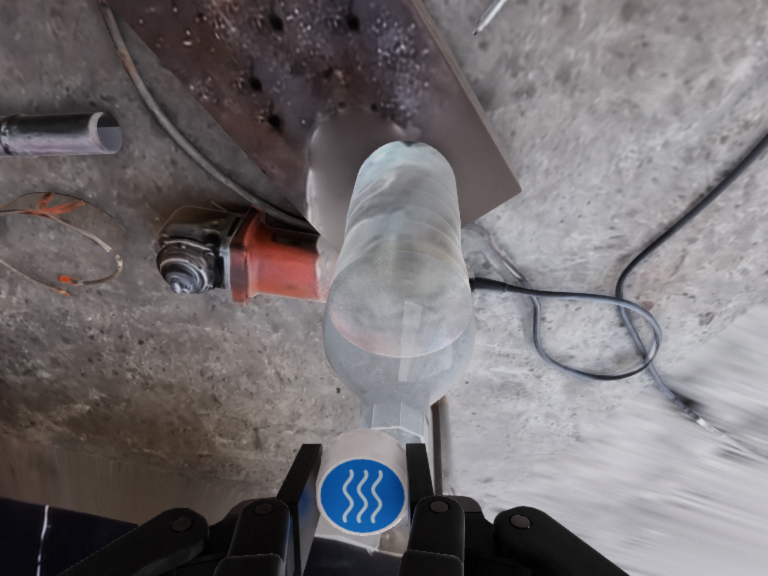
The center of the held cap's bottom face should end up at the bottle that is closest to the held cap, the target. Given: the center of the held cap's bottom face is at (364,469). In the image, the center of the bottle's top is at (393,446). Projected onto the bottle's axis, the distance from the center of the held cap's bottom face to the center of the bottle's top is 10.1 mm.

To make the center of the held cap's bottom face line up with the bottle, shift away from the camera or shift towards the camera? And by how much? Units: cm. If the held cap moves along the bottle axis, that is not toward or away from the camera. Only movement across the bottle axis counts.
Away, 0.03 cm

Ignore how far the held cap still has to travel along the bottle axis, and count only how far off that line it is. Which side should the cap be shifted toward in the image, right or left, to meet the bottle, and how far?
Right, 9.3 mm

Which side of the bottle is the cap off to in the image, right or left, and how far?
Left, 9.3 mm

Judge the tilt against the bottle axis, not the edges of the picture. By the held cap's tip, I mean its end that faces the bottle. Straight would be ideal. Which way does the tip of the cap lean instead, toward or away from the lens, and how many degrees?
Away from the lens, 27°
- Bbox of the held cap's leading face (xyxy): [319, 428, 410, 509]
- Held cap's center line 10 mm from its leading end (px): (362,488)
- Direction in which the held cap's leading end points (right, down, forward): [0.02, -0.21, 0.98]
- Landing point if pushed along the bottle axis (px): (367,443)
